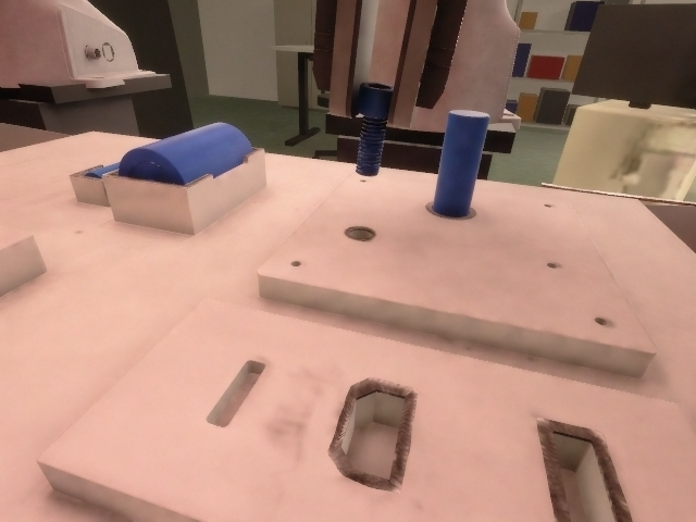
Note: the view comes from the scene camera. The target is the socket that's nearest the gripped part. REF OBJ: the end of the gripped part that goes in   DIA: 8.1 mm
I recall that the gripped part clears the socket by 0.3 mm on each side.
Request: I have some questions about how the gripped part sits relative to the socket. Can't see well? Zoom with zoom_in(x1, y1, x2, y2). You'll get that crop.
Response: zoom_in(240, 60, 490, 310)
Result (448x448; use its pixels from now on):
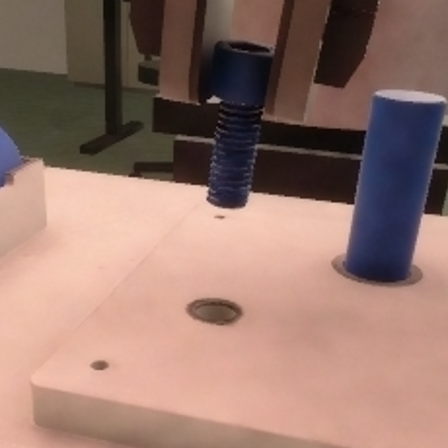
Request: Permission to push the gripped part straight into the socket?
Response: No. Tilt the gripped part's tail end 4 degrees to the left and 5 degrees away from the viewer, pivoting on its leading end. Move the gripped part 0.7 mm to the left. Then push it straight in.
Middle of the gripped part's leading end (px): x=226, y=202
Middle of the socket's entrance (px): x=215, y=310
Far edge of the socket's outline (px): x=216, y=302
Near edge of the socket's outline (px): x=215, y=320
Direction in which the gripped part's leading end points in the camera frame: [-0.11, 0.81, 0.58]
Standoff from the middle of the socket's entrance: 23.8 mm
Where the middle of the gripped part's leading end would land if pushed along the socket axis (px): x=218, y=312
